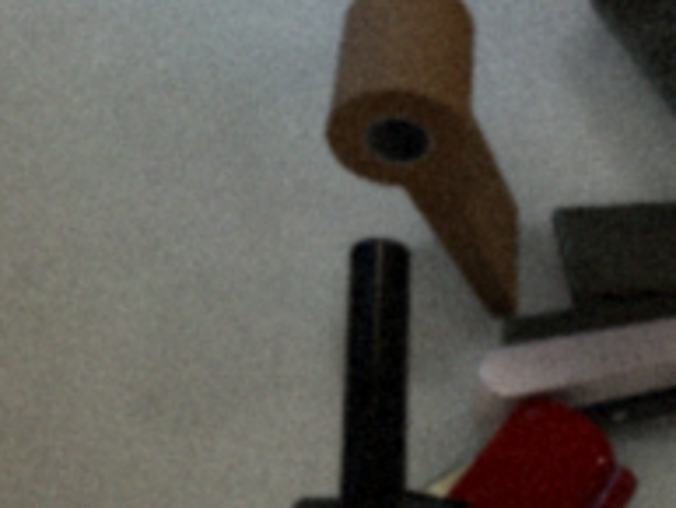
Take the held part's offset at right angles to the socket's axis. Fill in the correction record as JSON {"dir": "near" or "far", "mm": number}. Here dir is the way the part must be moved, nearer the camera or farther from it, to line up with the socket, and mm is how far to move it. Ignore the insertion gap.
{"dir": "far", "mm": 6.4}

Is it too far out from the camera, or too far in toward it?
Too far in toward the camera, 6.4 mm.

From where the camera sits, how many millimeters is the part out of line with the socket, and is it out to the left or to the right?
1.0 mm, to the left

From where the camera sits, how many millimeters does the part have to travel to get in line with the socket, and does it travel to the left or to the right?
1.0 mm, to the right

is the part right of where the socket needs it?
no

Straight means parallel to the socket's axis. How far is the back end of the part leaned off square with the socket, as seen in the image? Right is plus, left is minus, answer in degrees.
4°

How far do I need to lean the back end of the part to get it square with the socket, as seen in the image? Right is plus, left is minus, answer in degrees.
-4°

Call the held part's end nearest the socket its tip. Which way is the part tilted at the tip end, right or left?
Left

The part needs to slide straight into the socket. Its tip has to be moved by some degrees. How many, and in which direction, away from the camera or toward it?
11 degrees, away from the camera.

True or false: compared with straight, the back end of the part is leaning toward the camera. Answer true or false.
false

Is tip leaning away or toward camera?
toward
